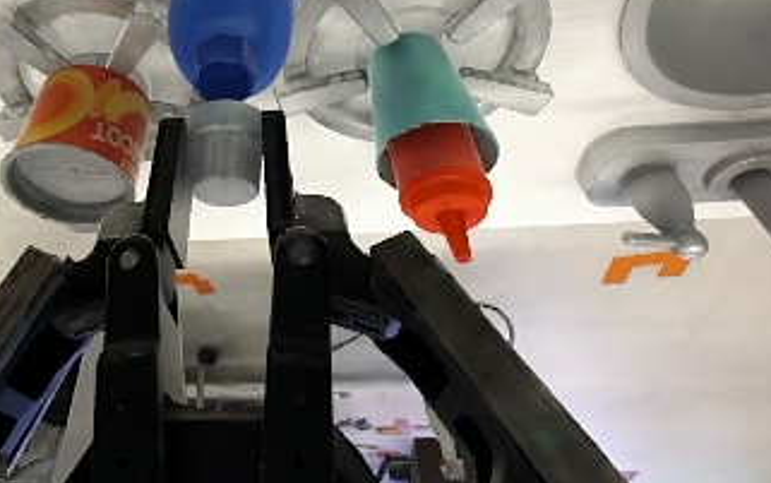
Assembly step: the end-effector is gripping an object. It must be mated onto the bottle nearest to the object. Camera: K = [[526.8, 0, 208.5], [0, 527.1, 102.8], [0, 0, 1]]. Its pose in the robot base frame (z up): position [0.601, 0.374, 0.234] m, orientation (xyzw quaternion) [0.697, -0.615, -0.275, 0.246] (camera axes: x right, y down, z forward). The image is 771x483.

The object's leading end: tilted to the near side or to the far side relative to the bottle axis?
near side
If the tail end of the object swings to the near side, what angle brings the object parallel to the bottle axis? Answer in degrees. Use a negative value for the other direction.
10
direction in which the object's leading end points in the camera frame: [0.04, -0.80, 0.59]
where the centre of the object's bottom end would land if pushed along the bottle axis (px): (227, 108)
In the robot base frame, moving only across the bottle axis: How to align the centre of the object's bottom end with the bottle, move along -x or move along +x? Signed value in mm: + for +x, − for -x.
10
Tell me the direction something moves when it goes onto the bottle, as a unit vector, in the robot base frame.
[0.00, 0.00, -1.00]
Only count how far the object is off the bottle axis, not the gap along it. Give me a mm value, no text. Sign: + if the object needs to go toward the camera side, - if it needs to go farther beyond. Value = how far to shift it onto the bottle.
10
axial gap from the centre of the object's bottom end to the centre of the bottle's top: 7 mm
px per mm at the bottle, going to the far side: 2.5
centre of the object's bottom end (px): (226, 122)
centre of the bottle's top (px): (223, 82)
